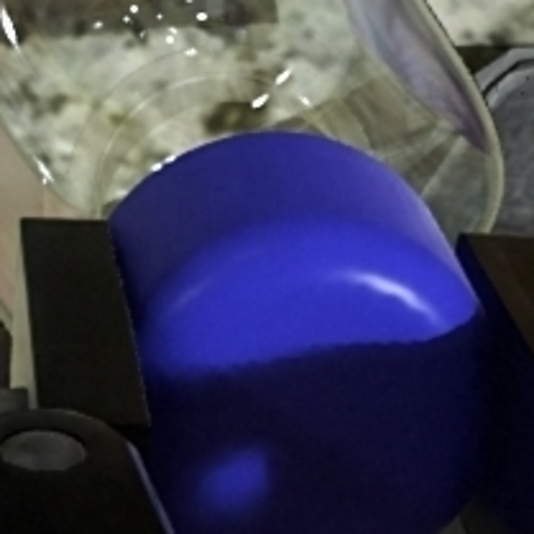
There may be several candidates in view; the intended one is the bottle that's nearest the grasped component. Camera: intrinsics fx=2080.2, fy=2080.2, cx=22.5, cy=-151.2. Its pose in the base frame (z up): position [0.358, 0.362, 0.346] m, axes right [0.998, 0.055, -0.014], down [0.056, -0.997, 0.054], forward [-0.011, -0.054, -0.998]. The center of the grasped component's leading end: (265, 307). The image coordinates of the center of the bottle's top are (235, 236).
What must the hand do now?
Swing the grasped component's back end 4 deg to the left and 11 deg toward the top of the picture, pivoting on its leading end. Then push it straight on.
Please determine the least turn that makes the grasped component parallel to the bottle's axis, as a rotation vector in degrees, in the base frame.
[-10, -4, 0]
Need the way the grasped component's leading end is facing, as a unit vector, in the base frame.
[-0.08, 0.18, -0.98]
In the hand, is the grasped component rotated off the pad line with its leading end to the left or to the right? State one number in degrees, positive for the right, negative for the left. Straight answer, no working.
-2
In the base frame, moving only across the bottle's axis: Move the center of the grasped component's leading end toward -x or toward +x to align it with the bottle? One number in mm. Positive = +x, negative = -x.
0
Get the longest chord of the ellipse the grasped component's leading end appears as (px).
379 px
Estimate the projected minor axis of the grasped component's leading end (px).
343 px
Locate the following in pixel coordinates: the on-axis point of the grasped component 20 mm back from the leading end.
(311, 431)
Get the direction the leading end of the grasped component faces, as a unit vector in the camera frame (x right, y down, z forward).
[-0.05, -0.24, 0.97]
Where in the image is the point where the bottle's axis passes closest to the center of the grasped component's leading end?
(260, 302)
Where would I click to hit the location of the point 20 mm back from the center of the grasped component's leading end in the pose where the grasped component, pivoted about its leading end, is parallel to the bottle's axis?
(293, 382)
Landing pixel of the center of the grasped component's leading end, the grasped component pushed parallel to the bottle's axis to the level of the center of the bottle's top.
(240, 240)
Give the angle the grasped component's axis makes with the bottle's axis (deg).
11 deg
